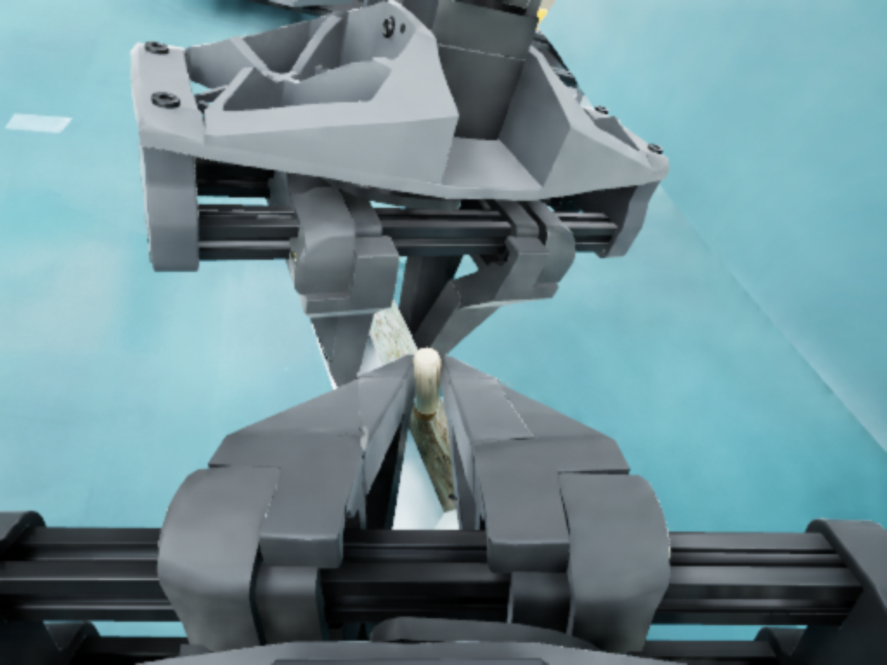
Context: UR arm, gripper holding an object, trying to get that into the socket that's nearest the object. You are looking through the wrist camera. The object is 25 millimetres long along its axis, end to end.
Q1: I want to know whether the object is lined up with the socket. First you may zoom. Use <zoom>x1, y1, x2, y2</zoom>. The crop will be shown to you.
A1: <zoom>370, 280, 550, 460</zoom>
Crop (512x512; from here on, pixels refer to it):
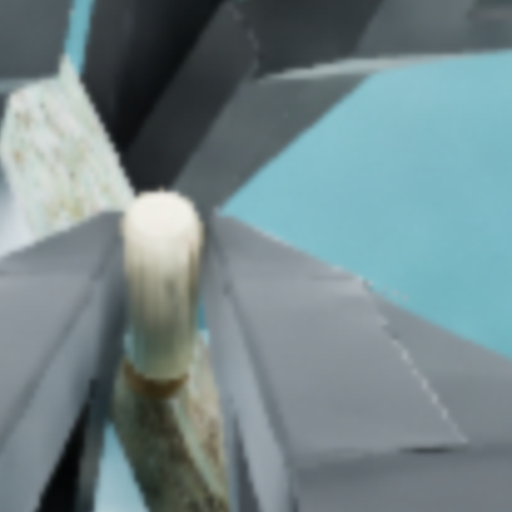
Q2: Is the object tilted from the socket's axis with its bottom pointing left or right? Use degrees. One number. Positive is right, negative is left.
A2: 14
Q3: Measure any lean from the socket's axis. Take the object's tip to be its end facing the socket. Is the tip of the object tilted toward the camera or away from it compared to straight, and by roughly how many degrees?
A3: Away from the camera, 7°
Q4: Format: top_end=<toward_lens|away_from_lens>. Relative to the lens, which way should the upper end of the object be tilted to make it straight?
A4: top_end=away_from_lens
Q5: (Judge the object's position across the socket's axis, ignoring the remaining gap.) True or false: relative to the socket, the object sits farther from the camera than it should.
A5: False
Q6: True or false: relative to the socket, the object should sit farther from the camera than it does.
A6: True
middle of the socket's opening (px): [155, 369]
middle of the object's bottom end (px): [162, 359]
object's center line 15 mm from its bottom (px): [161, 273]
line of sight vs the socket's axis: 41 degrees
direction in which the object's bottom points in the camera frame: [-0.02, 0.70, 0.71]
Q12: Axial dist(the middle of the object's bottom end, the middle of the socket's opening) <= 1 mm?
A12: no
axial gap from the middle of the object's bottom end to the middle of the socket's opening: 4.3 mm
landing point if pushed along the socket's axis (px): [152, 382]
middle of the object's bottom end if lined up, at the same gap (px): [165, 346]
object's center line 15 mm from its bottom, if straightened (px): [200, 273]
